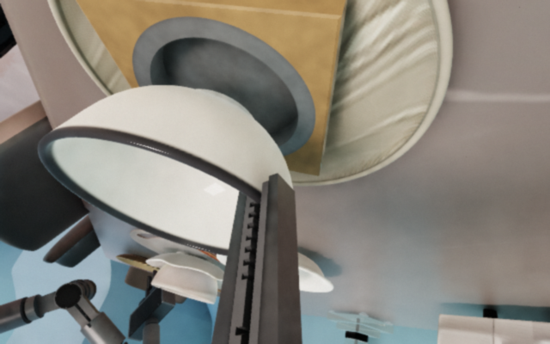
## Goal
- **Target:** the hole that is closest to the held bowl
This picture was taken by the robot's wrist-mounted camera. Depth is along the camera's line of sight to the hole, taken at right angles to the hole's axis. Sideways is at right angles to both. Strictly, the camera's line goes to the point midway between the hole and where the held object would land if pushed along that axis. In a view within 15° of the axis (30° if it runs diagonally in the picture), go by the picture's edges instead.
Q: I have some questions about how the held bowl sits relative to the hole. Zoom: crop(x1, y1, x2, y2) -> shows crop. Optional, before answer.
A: crop(100, 0, 400, 300)
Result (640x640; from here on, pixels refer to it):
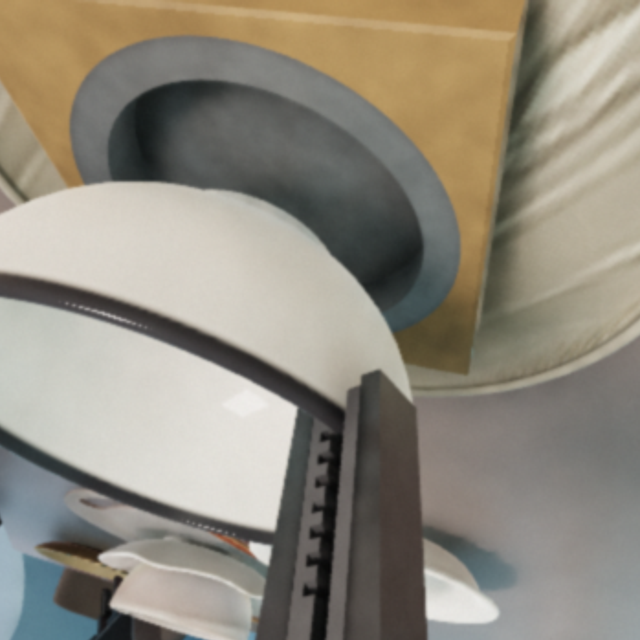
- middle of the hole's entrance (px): [266, 226]
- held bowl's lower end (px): [252, 258]
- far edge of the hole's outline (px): [232, 299]
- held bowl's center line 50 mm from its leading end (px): [175, 422]
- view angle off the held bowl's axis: 54.7 degrees
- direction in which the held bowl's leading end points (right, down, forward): [0.25, -0.83, 0.50]
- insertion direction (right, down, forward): [0.25, -0.84, 0.48]
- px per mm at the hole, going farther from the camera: 2.4
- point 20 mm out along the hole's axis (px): [237, 289]
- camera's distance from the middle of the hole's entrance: 16.1 cm
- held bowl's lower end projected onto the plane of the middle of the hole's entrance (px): [254, 254]
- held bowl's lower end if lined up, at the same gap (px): [264, 230]
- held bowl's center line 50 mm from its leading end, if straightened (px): [176, 423]
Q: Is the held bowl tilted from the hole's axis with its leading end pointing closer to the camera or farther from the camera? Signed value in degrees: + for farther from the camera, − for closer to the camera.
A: 1.1
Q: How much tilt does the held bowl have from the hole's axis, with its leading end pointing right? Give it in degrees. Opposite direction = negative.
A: 0.3
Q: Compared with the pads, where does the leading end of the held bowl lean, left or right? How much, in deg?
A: right, 14.4 degrees
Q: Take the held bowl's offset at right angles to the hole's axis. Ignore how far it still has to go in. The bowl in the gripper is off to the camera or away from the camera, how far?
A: Away from the camera, 13 mm.
